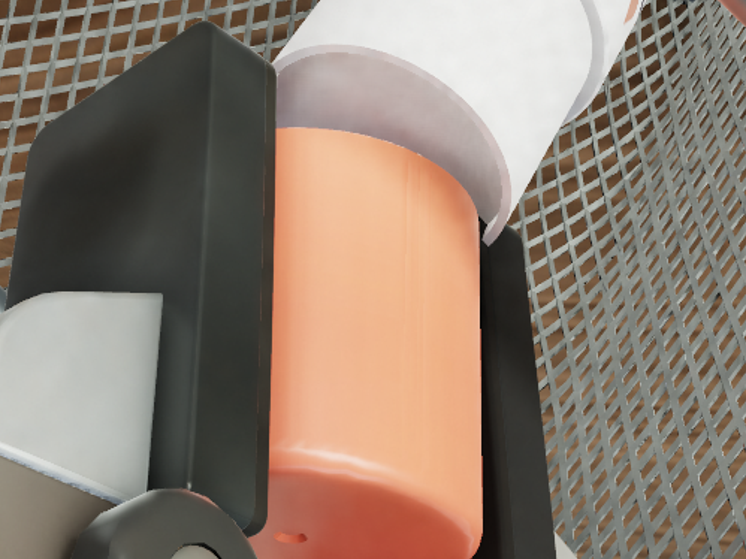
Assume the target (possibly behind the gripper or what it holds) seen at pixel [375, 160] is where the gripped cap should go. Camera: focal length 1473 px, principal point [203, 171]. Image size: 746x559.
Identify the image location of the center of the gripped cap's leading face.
[307, 224]
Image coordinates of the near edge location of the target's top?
[434, 75]
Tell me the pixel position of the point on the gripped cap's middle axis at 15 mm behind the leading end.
[298, 396]
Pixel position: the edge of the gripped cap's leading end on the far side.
[255, 299]
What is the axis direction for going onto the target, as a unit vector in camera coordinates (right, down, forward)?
[0.49, -0.63, 0.61]
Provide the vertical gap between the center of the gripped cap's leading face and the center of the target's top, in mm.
7.6
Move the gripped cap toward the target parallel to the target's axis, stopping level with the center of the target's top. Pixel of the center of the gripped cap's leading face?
[348, 164]
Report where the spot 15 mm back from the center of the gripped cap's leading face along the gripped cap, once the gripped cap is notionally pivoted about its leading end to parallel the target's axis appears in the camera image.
[216, 357]
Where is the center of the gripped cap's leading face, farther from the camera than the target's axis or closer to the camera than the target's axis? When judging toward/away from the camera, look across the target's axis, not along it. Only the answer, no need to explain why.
farther
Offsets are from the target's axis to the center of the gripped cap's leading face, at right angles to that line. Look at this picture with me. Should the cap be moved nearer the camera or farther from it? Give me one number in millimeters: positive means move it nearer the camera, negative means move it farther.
+2.2 mm
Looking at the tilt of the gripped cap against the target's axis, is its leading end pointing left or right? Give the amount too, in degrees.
26 degrees left
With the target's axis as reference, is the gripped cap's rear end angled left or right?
right
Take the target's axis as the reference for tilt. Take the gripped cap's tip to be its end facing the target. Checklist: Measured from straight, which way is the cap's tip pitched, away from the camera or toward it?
The tip is pitched 2° toward the camera.
